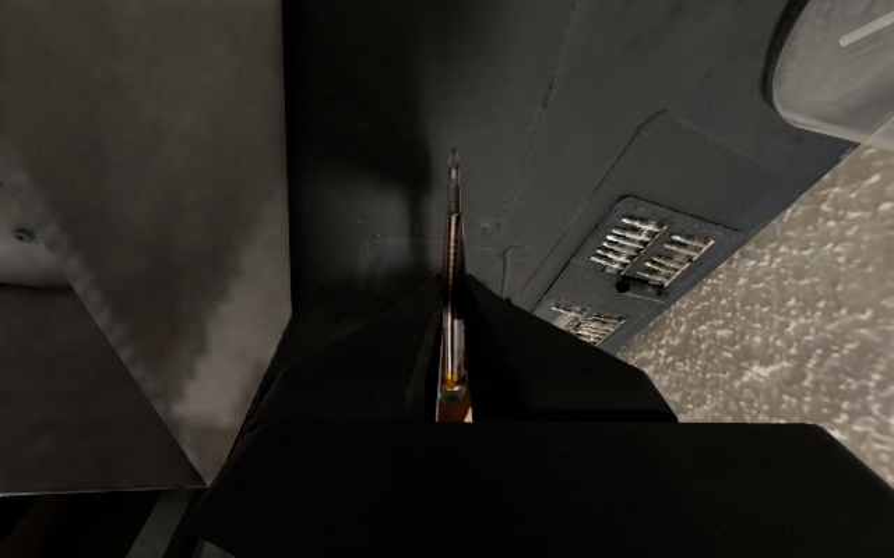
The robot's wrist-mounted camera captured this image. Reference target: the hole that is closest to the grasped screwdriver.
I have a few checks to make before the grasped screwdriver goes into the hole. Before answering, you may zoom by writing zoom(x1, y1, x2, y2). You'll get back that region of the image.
zoom(380, 280, 520, 420)
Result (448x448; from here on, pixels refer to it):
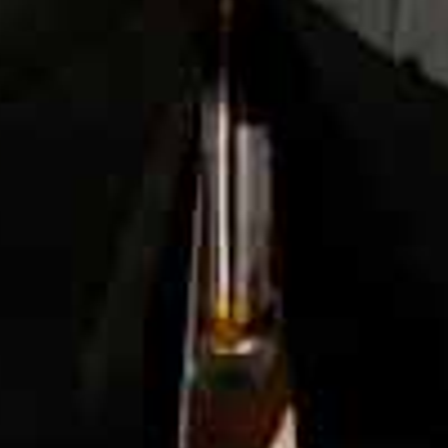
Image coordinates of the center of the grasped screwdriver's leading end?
(236, 321)
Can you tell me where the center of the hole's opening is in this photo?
(226, 346)
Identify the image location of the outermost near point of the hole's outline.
(228, 391)
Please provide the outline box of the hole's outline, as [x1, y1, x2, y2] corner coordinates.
[182, 304, 272, 391]
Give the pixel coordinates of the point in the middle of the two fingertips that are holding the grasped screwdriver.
(236, 21)
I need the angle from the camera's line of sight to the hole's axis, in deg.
28 deg
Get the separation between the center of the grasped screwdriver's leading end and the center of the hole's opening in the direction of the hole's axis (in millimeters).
4.8 mm
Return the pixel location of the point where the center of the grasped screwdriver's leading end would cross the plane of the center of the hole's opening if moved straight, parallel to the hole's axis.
(236, 336)
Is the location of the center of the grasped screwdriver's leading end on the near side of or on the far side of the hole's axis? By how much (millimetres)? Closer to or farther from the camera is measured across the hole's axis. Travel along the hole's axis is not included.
Far side, 1.6 mm
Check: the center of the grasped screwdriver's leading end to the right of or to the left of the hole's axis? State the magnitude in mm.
Right, 1.6 mm
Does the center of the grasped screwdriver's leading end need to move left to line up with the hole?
Yes
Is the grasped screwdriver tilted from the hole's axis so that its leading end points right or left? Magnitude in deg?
Left, 1 deg
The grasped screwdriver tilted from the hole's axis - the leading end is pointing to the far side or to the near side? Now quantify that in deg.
Near side, 6 deg
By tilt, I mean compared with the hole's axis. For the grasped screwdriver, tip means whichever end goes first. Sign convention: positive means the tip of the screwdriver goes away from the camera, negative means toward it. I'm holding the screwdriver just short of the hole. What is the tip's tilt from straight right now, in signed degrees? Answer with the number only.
-6
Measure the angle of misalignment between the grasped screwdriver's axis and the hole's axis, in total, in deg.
7 deg
